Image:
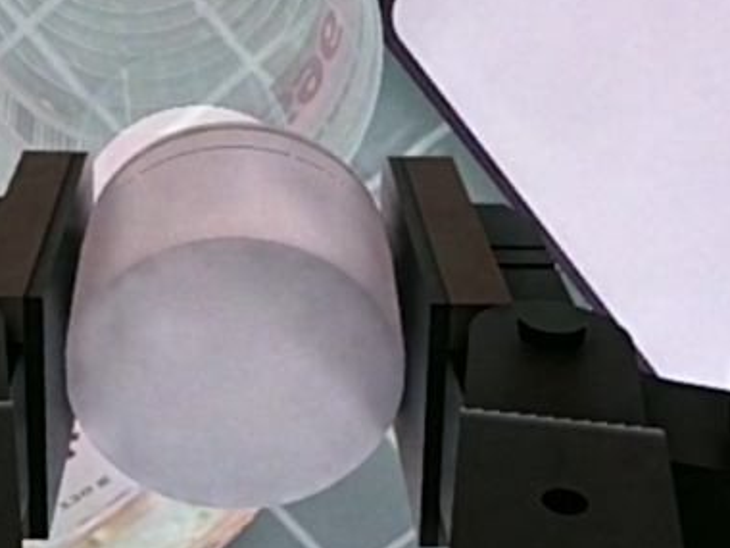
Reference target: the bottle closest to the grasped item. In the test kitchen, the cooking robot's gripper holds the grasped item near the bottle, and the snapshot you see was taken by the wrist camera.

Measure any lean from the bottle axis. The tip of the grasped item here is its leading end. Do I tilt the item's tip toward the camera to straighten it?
No.
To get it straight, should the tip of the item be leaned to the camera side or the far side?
Lean it 7° to the far side.
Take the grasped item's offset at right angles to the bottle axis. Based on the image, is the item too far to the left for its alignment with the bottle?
No
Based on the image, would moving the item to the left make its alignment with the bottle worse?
No
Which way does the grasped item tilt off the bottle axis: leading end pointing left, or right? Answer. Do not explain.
right
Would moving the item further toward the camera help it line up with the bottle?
No
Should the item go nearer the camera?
No
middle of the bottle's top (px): [196, 217]
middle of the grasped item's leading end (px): [235, 253]
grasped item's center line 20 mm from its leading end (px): [234, 375]
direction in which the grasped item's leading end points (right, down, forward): [0.02, -0.41, 0.91]
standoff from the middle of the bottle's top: 13.3 mm
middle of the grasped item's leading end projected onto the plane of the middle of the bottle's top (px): [223, 202]
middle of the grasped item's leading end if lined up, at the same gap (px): [206, 269]
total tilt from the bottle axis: 10°
